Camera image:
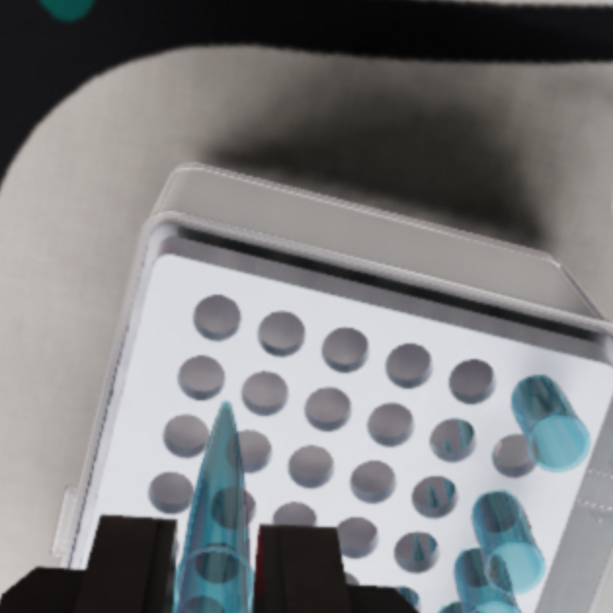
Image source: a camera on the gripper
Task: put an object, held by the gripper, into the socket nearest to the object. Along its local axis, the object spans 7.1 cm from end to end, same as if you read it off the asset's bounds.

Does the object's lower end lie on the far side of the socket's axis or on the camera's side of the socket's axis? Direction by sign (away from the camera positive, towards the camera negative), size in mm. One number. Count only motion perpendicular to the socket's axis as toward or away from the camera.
+1.4

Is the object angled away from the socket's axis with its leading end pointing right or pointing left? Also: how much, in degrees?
Left, 1 degree

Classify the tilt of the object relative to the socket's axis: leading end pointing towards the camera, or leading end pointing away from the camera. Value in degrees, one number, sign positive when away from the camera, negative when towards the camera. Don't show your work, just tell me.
+2

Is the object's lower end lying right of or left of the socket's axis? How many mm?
Right, 2.9 mm

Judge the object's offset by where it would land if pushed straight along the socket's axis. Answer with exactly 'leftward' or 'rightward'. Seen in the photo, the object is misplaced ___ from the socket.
rightward

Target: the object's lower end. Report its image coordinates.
[226, 405]

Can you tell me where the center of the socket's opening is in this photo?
[217, 317]

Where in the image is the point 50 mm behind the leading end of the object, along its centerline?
[215, 575]

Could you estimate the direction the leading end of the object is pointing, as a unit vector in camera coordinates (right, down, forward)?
[0.00, -0.25, 0.97]

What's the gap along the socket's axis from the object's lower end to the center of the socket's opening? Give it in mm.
33.0 mm

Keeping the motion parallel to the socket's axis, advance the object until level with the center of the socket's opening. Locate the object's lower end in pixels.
[234, 328]

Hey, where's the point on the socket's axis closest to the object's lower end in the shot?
[206, 393]
